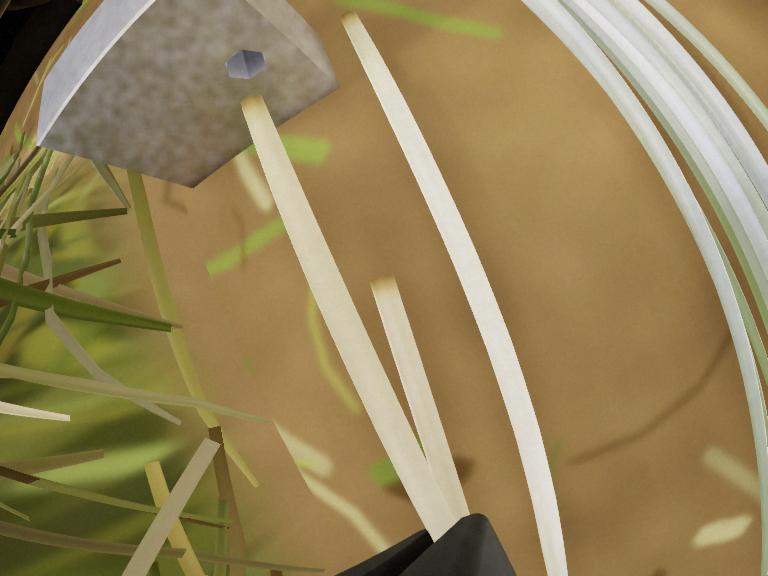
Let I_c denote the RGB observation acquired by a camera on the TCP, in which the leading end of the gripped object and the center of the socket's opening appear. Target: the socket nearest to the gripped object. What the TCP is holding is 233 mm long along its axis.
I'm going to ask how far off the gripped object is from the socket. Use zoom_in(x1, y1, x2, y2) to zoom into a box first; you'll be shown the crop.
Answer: zoom_in(180, 0, 440, 260)
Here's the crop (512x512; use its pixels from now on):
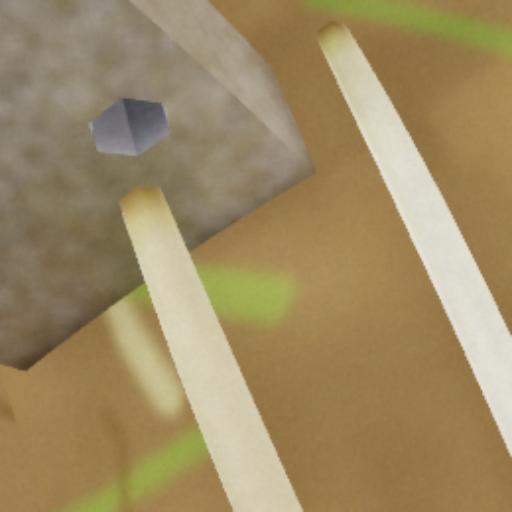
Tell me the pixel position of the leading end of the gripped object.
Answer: (140,201)
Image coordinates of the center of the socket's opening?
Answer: (130,127)
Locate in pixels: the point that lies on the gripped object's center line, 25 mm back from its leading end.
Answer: (249,451)
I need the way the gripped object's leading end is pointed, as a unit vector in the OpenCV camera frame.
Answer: [-0.44, -0.89, 0.11]
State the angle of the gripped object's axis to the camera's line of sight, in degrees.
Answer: 51°
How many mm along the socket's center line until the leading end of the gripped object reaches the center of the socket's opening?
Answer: 11.3 mm
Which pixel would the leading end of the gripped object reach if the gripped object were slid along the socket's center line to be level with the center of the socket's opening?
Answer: (119,115)
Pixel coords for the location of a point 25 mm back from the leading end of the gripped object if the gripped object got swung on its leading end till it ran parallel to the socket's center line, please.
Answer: (216,462)
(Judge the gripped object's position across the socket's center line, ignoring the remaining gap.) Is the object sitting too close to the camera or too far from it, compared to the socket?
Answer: Too close
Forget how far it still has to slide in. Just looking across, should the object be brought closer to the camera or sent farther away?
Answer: farther away
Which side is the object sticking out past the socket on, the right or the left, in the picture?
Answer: left
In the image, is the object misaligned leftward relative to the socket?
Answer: Yes
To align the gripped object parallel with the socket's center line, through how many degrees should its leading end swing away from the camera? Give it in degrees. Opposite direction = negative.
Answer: 1
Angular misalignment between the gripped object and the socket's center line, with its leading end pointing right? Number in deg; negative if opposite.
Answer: -6
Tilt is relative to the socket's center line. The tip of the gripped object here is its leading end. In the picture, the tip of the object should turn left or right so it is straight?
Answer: right
